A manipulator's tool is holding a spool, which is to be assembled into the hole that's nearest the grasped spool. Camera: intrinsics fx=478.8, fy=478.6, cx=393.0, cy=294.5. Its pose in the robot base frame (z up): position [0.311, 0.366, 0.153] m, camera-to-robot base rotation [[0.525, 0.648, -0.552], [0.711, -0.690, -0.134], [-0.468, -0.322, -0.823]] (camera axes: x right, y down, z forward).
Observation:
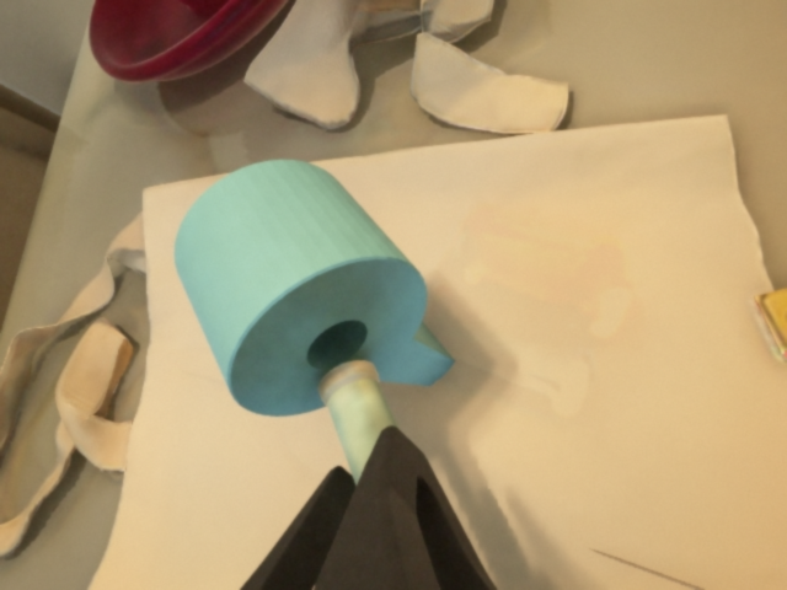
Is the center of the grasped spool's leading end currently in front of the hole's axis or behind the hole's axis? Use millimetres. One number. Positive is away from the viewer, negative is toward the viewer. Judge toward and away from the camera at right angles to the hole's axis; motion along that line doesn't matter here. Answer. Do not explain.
12.6

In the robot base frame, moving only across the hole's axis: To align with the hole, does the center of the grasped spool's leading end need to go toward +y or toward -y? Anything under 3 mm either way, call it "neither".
+y

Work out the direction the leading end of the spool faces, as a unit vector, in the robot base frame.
[-0.99, 0.16, -0.02]

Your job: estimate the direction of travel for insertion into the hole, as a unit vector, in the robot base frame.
[-1.00, 0.00, 0.00]

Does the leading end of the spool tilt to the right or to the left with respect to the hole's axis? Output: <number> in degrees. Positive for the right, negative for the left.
9

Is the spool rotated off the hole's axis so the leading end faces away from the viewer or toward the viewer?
Toward

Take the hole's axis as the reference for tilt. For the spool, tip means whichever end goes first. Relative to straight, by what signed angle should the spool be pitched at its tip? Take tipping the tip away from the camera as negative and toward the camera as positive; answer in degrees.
-2°

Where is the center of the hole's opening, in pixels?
[337, 345]

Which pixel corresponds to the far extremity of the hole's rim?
[347, 359]

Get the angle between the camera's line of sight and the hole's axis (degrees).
57

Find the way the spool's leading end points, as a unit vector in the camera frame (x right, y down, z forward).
[-0.39, -0.75, 0.54]

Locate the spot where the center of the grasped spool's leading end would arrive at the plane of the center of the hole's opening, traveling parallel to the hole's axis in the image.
[341, 369]

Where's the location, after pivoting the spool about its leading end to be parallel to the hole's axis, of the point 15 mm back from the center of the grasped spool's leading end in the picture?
[370, 415]

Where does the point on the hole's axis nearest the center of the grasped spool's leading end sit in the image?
[342, 351]
